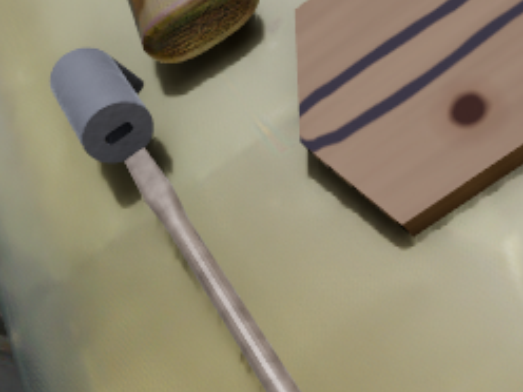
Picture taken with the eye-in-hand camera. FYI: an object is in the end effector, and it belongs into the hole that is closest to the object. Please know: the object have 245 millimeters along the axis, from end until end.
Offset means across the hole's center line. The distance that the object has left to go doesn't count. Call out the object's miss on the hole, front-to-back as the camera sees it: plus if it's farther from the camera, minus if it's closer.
+2.0 mm
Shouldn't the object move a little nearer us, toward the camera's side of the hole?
Yes
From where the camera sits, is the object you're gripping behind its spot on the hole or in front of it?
Behind
